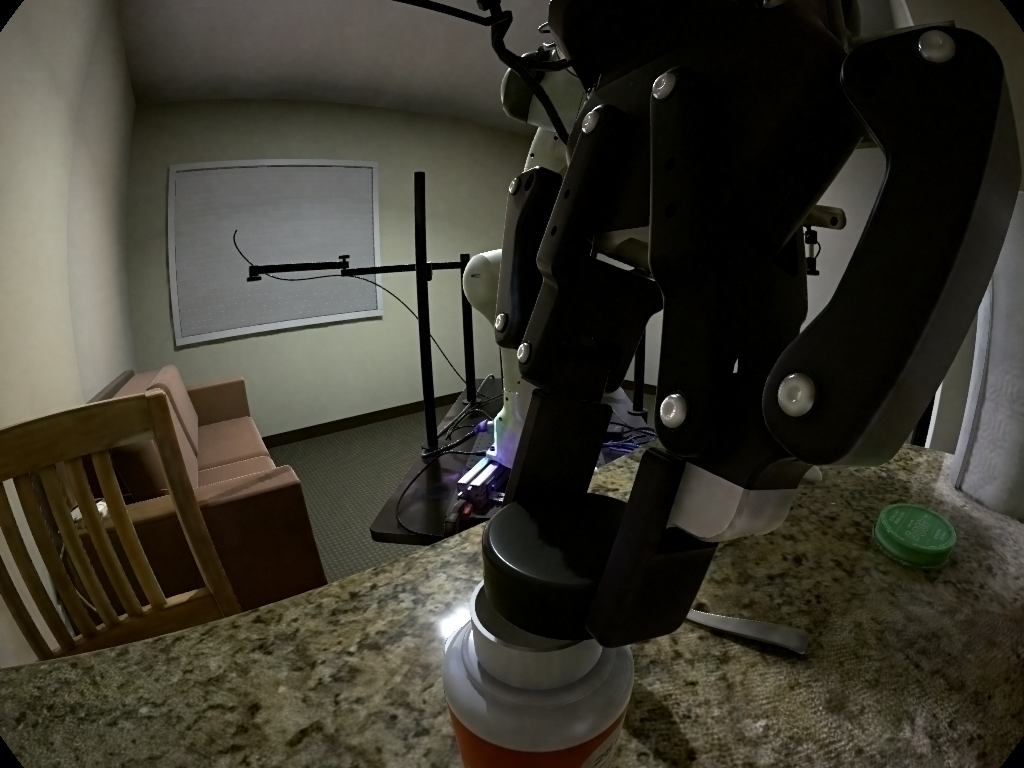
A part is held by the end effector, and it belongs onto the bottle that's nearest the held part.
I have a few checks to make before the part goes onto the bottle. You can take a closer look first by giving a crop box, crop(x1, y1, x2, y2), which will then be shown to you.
crop(380, 440, 700, 760)
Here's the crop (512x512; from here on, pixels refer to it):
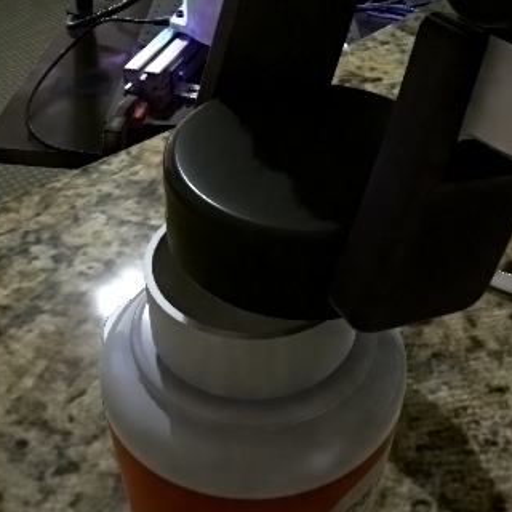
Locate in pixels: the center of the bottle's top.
(253, 258)
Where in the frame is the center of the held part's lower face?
(304, 225)
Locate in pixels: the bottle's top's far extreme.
(257, 193)
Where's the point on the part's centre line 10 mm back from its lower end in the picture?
(308, 170)
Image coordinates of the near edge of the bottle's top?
(246, 341)
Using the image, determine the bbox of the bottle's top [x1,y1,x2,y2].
[142, 193, 362, 340]
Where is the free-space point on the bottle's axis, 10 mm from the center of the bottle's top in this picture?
(253, 206)
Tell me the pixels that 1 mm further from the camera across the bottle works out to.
4.6
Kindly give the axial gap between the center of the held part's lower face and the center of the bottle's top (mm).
2.9
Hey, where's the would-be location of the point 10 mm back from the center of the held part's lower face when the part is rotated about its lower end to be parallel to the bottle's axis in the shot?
(306, 171)
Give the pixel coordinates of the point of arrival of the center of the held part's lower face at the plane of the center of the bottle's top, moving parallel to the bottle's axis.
(303, 239)
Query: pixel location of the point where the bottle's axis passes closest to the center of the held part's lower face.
(253, 244)
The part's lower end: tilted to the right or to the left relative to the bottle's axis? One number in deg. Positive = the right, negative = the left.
-1.5
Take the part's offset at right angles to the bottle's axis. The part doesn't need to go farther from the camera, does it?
No, it doesn't.
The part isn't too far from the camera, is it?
Yes, it is.
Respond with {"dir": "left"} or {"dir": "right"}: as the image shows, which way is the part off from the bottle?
{"dir": "right"}
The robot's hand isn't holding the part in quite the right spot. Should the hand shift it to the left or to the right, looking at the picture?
It should shift it to the left.
